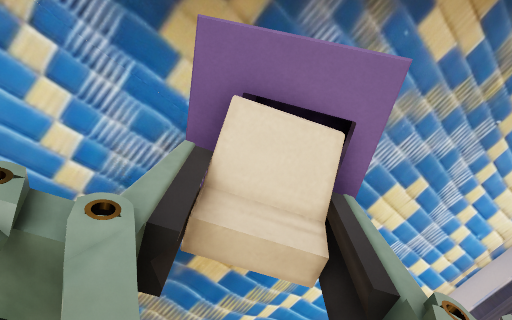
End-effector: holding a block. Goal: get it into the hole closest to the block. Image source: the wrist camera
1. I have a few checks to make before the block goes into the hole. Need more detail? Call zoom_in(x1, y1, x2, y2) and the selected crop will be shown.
zoom_in(210, 0, 500, 290)
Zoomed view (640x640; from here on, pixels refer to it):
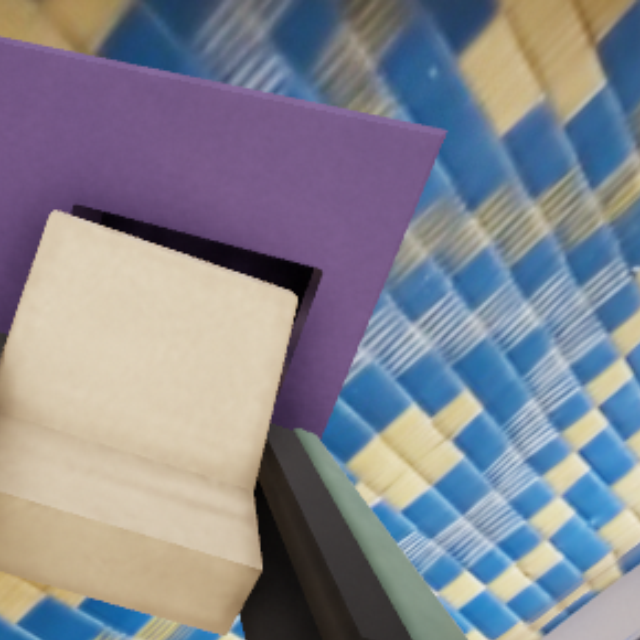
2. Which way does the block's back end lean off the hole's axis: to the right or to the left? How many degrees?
Right, 15.7°
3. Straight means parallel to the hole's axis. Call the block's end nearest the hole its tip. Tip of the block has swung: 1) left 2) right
1
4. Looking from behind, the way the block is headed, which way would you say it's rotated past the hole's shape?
Clockwise.
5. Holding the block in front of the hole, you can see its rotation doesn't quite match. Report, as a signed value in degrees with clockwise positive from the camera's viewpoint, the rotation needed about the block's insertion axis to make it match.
-6.8 degrees
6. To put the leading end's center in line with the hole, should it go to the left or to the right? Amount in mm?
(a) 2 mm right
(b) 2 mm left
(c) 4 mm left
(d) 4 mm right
d
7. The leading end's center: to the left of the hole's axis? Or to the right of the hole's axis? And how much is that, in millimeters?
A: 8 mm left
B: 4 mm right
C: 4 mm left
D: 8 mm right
C
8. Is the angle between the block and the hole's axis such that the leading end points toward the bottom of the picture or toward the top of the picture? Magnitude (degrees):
Up, 0.8°
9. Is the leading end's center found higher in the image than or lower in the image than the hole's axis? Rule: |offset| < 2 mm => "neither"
neither
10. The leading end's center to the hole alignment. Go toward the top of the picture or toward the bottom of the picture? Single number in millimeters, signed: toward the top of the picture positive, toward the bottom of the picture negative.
-1
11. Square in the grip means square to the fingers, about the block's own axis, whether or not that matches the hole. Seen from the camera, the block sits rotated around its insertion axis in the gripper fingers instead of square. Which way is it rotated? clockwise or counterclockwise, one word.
counterclockwise
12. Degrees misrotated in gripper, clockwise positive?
-1.6°
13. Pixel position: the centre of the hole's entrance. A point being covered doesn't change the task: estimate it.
(162, 351)
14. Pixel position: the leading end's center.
(132, 363)
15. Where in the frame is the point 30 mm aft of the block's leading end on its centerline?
(135, 437)
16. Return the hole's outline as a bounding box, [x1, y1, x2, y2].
[35, 203, 324, 488]
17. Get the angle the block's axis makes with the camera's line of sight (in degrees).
22.5°
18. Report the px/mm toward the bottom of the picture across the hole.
4.4
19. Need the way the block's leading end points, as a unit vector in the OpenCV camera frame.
[0.03, -0.37, 0.93]
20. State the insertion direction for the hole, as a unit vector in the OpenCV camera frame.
[0.30, -0.34, 0.89]
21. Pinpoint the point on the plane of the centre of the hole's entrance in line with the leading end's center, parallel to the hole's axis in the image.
(144, 347)
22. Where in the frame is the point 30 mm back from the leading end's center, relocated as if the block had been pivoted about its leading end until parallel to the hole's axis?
(82, 431)
